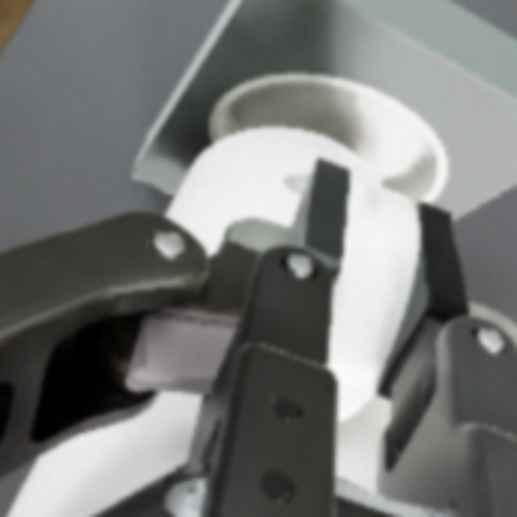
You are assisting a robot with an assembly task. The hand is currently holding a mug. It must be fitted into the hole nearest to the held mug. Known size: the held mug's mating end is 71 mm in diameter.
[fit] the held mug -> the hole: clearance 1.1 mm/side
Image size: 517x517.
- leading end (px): (287, 209)
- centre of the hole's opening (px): (325, 157)
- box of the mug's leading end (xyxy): [187, 125, 389, 280]
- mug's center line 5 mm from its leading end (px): (284, 219)
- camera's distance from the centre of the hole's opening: 23.6 cm
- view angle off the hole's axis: 55.5°
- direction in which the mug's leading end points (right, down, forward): [0.15, -0.62, 0.77]
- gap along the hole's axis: 15 mm
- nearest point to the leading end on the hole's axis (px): (315, 194)
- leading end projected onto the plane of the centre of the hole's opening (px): (297, 173)
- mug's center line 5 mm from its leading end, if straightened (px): (283, 221)

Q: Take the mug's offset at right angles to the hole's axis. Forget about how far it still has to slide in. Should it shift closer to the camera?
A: Yes

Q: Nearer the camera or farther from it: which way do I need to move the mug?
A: Nearer the camera.

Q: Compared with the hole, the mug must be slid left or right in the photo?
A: Right

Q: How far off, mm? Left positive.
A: 8 mm

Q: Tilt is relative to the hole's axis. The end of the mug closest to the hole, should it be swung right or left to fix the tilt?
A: It should be swung right.

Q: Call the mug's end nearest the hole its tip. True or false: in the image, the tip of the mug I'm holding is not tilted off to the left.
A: False

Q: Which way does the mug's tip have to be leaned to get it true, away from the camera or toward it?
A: Toward

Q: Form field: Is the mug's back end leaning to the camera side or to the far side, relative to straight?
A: The back end leans 17.3° to the camera side.
